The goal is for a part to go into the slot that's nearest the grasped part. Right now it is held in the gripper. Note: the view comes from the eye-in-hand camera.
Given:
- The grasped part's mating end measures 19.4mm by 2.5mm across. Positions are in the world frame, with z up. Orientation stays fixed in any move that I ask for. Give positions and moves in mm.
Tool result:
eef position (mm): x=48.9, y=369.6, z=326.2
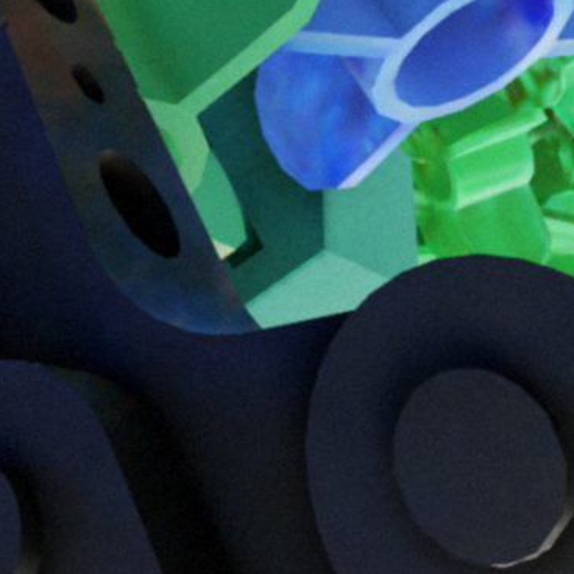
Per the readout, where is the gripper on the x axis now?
48.9
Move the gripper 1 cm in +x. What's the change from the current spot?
x=10.0, y=0.0, z=0.0
